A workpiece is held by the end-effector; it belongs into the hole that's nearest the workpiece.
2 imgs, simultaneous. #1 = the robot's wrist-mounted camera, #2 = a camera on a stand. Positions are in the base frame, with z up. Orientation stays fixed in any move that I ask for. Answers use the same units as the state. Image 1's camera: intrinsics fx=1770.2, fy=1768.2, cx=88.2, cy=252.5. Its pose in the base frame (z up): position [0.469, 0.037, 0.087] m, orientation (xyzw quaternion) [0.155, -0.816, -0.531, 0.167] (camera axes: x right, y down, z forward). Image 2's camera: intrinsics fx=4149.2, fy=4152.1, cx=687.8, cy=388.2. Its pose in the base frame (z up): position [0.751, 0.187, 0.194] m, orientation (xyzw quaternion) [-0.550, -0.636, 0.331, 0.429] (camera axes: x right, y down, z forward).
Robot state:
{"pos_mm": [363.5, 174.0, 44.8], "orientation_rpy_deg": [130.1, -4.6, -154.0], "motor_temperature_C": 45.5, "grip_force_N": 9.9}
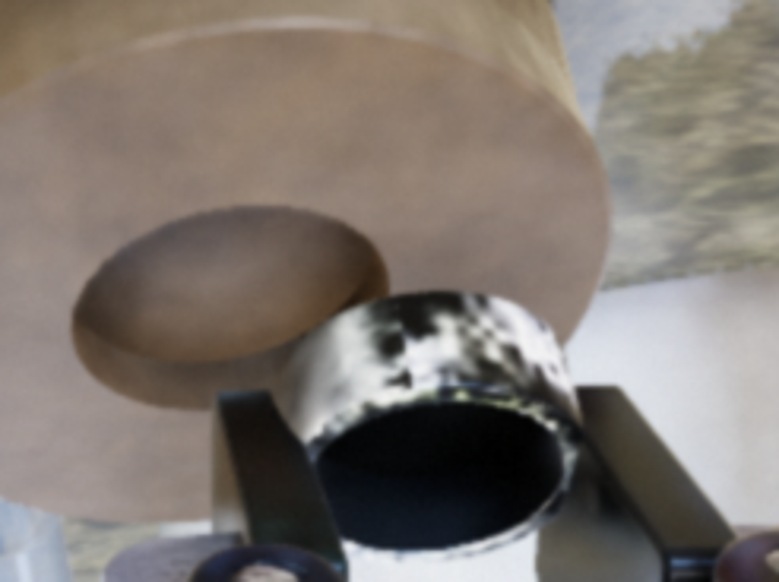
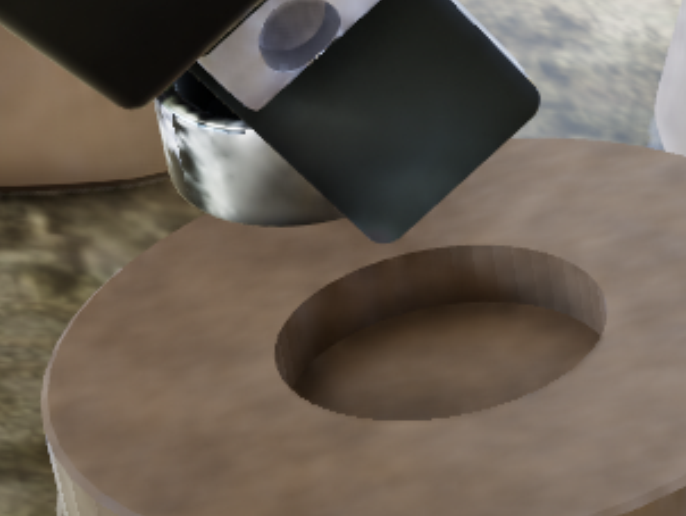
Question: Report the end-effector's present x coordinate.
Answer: 363.5 mm

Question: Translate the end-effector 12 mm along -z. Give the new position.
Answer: [363.5, 174.0, 32.8]

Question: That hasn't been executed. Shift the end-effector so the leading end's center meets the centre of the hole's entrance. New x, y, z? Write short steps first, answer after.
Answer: Now at [363.5, 174.0, 44.8]
Move by [9.3, 16.1, -12.9]
x: 363.5 + 9.3 = 372.8
y: 174.0 + 16.1 = 190.1
z: 44.8 - 12.9 = 31.9
So: [372.8, 190.1, 31.9]
